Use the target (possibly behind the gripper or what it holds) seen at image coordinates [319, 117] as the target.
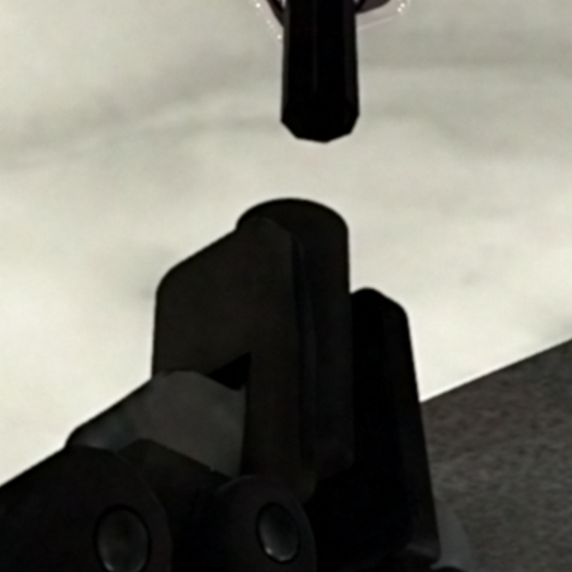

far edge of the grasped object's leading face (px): (292, 263)
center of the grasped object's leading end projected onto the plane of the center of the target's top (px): (293, 125)
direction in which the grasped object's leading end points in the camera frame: [0.07, -0.75, 0.66]

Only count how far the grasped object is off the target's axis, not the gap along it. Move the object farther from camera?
No

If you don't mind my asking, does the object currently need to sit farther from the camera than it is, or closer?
closer

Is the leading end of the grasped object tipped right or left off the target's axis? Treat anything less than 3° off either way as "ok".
ok

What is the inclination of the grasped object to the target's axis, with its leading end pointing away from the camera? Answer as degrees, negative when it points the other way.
0
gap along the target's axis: 20.9 mm
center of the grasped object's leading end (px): (291, 231)

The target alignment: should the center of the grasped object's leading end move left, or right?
right
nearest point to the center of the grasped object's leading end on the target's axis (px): (320, 223)
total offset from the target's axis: 4.6 mm
